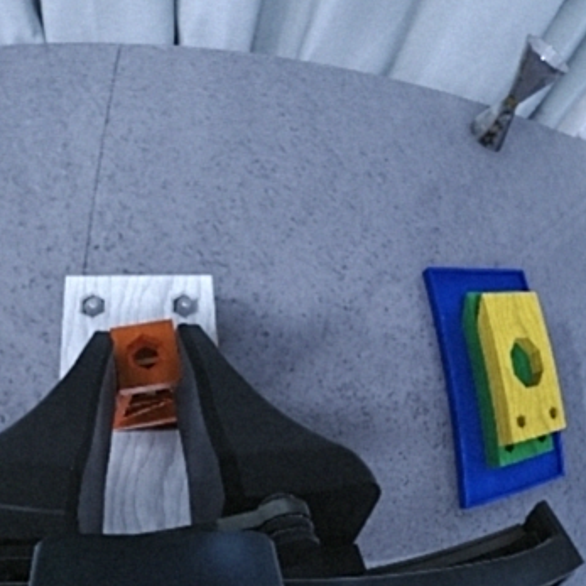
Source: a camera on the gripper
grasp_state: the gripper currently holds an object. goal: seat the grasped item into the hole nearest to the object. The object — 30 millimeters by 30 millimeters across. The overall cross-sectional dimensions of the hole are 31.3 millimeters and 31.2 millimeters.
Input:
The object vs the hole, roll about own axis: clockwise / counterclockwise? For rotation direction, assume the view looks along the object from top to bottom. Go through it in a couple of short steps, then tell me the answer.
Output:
Across its bottom, its midline runs from (102, 389) to (187, 375)
Matched to the hole, that would run from (101, 382) to (188, 382)
So it's rolled about 9° counterclockwise
Final answer: counterclockwise

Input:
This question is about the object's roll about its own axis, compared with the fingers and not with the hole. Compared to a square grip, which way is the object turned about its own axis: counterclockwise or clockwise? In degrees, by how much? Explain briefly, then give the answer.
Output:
Across its bottom, its midline runs from (102, 389) to (187, 375)
Square in the fingers, that would run from (101, 382) to (188, 382)
So it's rolled about 9° counterclockwise
Final answer: counterclockwise, 9°
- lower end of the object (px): (145, 382)
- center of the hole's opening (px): (139, 384)
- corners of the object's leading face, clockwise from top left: (96, 348), (179, 335), (195, 417), (108, 431)
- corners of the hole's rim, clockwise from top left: (94, 341), (183, 340), (186, 429), (92, 429)
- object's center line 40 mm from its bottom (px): (146, 354)

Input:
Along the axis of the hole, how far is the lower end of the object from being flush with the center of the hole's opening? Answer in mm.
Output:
Hard to tell from nearly end-on: roughly 0 to 4 mm. A look from the side would help.
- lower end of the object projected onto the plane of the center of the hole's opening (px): (145, 383)
